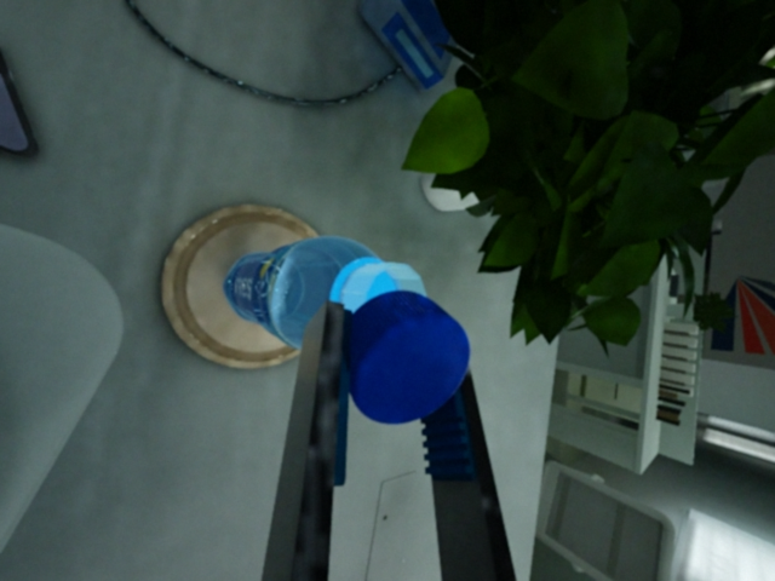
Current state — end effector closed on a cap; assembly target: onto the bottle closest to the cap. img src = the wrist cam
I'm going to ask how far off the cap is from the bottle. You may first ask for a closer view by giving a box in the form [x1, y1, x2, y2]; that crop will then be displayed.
[190, 190, 480, 480]
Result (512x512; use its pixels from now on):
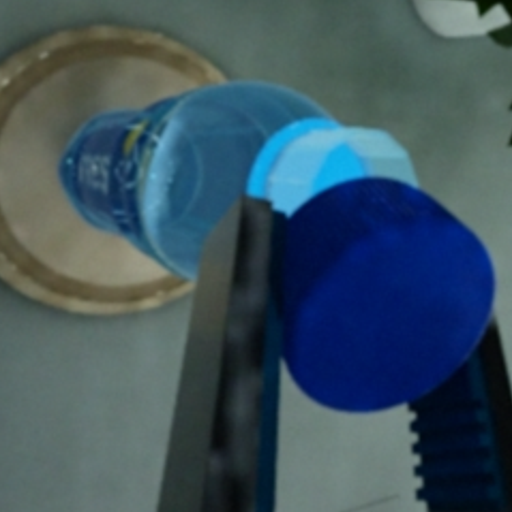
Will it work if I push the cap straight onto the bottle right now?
No. Tilt the cap's tail end 22° up in the image and 11° away from the camera, pivoting on its leading end. Move the cap 13.8 mm up in the image and 8.0 mm away from the camera. Then guide it straight on.
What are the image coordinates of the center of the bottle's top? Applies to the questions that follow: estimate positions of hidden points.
(366, 202)
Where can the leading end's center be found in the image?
(356, 264)
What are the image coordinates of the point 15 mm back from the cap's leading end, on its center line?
(388, 307)
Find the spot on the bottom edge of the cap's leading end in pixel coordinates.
(322, 343)
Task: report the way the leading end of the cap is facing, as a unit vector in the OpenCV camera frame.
[-0.37, -0.37, 0.85]
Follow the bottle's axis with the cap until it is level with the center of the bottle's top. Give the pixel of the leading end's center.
(328, 256)
